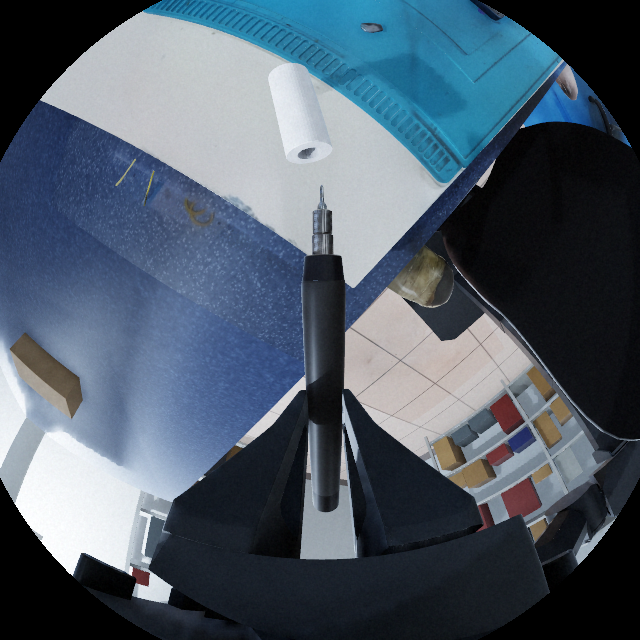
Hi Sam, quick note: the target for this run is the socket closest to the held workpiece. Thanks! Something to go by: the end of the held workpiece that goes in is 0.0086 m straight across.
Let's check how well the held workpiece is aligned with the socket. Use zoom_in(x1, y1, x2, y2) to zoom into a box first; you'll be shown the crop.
zoom_in(250, 130, 380, 260)
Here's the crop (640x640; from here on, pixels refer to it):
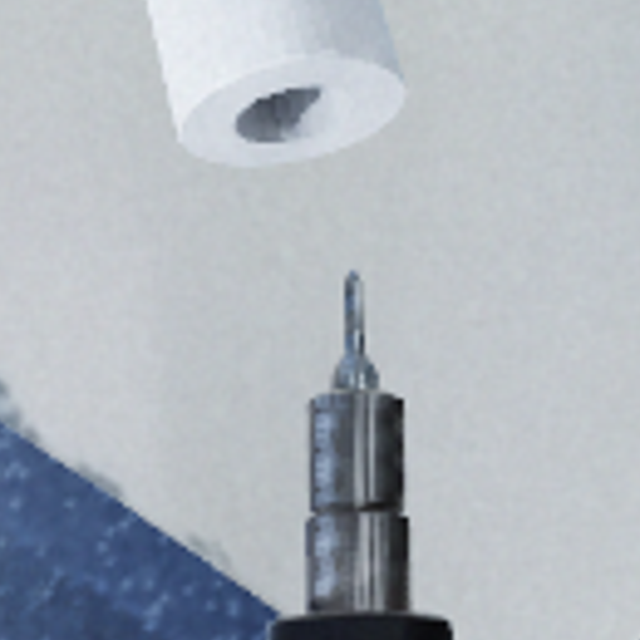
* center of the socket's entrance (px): (293, 115)
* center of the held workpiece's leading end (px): (352, 269)
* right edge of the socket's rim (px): (353, 102)
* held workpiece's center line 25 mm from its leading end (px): (358, 556)
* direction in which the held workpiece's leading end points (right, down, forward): [-0.02, -0.98, -0.21]
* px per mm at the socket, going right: 11.7
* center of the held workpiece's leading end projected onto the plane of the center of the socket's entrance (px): (312, 112)
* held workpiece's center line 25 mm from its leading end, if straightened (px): (418, 549)
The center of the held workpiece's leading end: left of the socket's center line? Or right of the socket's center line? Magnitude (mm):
right, 1.7 mm
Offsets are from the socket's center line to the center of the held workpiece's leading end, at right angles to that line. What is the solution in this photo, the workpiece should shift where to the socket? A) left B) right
A
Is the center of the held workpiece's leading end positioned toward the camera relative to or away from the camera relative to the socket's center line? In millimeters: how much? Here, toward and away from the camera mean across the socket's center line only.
away, 0.4 mm
